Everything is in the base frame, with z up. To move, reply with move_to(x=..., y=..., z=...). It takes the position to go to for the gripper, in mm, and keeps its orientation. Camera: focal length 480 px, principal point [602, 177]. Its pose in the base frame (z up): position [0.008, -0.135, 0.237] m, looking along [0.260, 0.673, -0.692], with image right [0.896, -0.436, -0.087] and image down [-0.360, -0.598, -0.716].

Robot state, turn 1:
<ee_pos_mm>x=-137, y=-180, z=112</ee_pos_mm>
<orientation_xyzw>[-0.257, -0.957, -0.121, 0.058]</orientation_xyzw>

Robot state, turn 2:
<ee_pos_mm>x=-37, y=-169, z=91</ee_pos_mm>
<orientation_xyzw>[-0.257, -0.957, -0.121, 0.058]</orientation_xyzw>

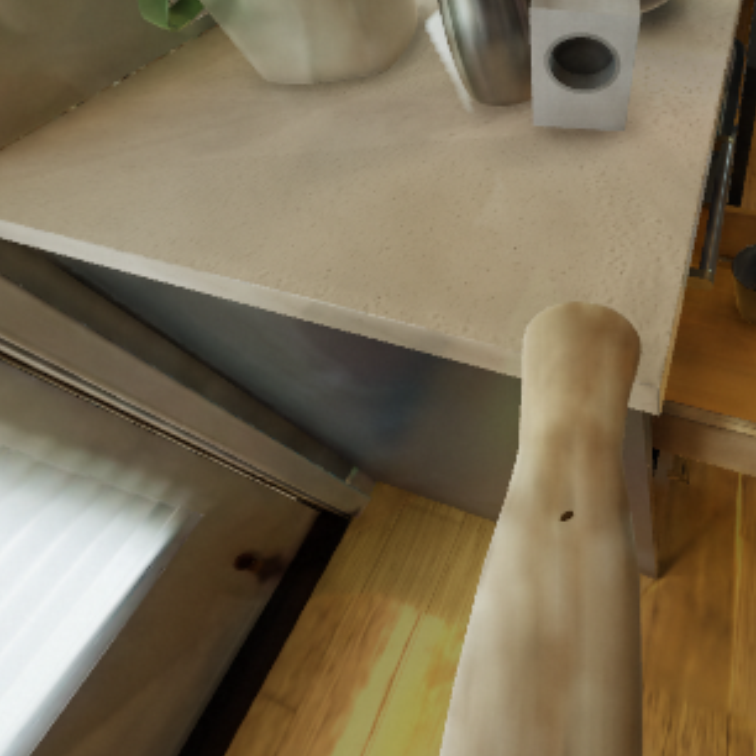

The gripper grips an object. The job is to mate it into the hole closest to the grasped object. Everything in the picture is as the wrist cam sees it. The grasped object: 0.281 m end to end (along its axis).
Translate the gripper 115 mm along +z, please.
move_to(x=-37, y=-169, z=206)

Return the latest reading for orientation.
[-0.257, -0.957, -0.121, 0.058]

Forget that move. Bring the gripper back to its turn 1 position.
move_to(x=-137, y=-180, z=112)
